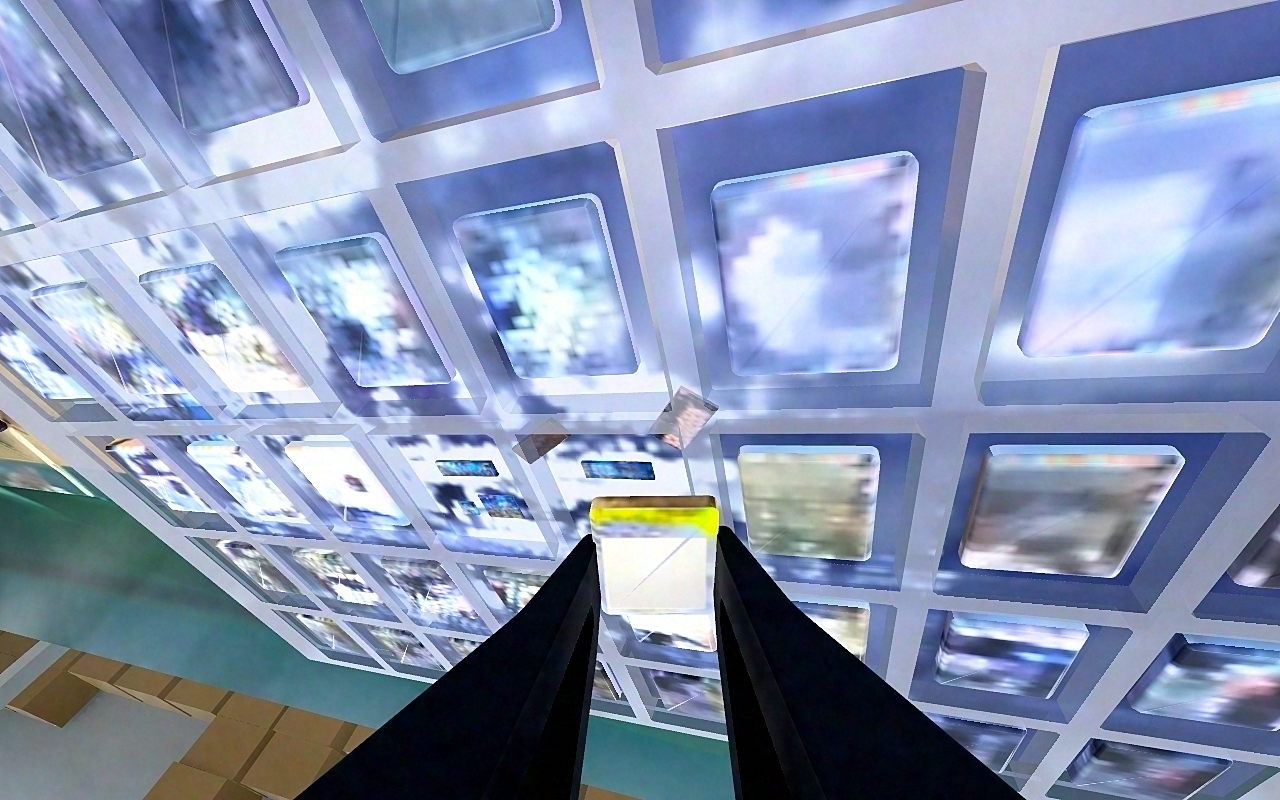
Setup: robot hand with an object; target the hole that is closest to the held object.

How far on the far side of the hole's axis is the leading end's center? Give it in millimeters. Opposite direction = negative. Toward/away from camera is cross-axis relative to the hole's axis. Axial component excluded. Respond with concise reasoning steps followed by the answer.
Leading end at [656, 549], hole at [618, 509]
Gap along the axis ≈ 5.8 mm
Pushed straight in, it lands at [661, 528]
Its miss has a component of 5.5 px to the far side
Scale that way ≈ 2.6 px/mm
Offset = 5.5 / 2.6 = 2.1 mm
Answer: 2.1
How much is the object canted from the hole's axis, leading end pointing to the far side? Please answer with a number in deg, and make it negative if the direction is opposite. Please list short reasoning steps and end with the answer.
Leading end at [656, 549]
10 mm back along its center line: [655, 585]
If it were straight, that would be at [646, 589]
The difference has a component of 5.0 px to the near side
At about 2.51 px/mm, that's 5.0 / 2.51 = 2.0 mm
Its back end leans asin(2.0 / 10) = 12° that way, so its leading end points to the far side
Answer: 12
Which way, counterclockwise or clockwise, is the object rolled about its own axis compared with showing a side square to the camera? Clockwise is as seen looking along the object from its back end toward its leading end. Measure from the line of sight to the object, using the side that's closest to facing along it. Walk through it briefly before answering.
Across its leading end, its midline runs from [598, 549] to [715, 549]
Square to the camera, that would run from [598, 547] to [715, 551]
So it's rolled about 3° counterclockwise
Answer: counterclockwise
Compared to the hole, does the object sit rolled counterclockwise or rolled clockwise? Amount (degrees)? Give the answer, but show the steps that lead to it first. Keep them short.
Across its leading end, its midline runs from [598, 549] to [715, 549]
Matched to the hole, that would run from [599, 555] to [714, 543]
So it's rolled about 8° clockwise
Answer: clockwise, 8°
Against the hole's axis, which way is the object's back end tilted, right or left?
right
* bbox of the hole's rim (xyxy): [514, 433, 709, 574]
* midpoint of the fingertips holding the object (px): [656, 550]
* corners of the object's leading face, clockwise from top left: [591, 494], [717, 492], [713, 598], [604, 597]
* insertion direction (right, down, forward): [0.24, -0.61, 0.76]
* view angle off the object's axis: 46°
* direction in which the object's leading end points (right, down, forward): [0.04, -0.49, 0.87]
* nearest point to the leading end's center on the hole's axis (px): [611, 529]
